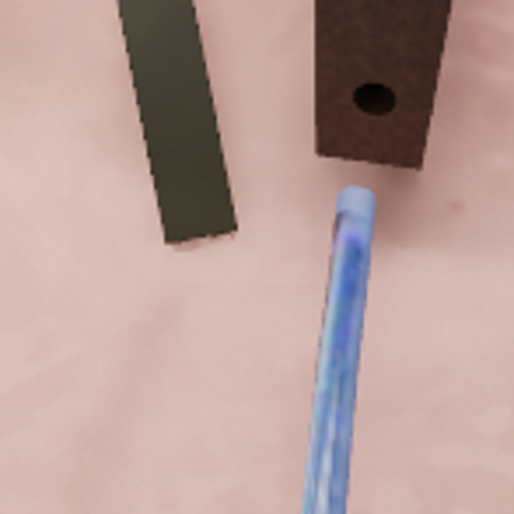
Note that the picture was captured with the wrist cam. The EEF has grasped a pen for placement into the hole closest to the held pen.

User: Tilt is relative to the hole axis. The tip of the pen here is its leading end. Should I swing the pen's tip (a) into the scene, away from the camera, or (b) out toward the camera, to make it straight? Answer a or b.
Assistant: a
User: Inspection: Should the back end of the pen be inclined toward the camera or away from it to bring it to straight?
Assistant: The back end should be inclined 4° toward the camera.
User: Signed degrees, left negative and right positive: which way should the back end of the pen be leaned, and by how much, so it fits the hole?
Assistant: -3°
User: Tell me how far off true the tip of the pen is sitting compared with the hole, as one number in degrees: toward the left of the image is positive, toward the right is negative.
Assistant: 3°
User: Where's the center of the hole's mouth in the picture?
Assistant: x=374, y=99
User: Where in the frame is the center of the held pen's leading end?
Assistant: x=356, y=198
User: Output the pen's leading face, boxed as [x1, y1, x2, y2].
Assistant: [336, 186, 375, 210]
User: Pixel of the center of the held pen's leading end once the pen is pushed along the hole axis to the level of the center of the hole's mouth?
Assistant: x=371, y=110
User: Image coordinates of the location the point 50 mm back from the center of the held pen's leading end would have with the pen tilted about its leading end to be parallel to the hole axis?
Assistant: x=315, y=442
